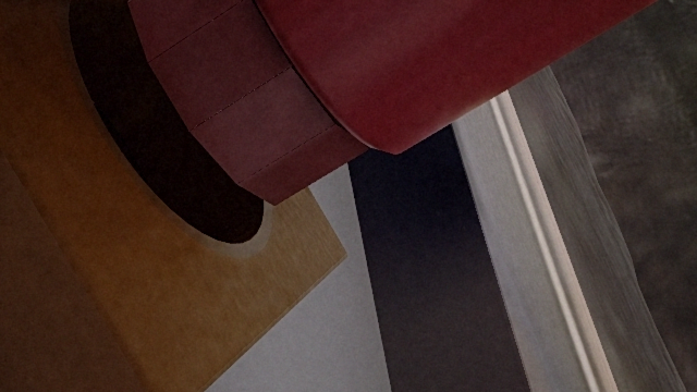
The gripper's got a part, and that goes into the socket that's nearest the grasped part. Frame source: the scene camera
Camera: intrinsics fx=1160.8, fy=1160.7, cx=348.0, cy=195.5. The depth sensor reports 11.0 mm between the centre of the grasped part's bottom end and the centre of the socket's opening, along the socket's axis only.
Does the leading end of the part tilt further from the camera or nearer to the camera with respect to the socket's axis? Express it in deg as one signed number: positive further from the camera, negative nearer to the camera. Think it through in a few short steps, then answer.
Leading end at (215, 87)
30 mm back along its center line: (327, 15)
If it were straight, that would be at (326, 17)
The difference has a component of 1.6 px further from the camera
At about 1.13 px/mm, that's 1.6 / 1.13 = 1.4 mm
Its back end leans asin(1.4 / 30) = 3° that way, so its leading end points nearer to the camera
=> -3
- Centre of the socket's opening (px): (174, 109)
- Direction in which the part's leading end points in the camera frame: [-0.83, 0.49, 0.26]
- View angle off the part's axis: 72 degrees
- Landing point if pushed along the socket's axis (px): (177, 111)
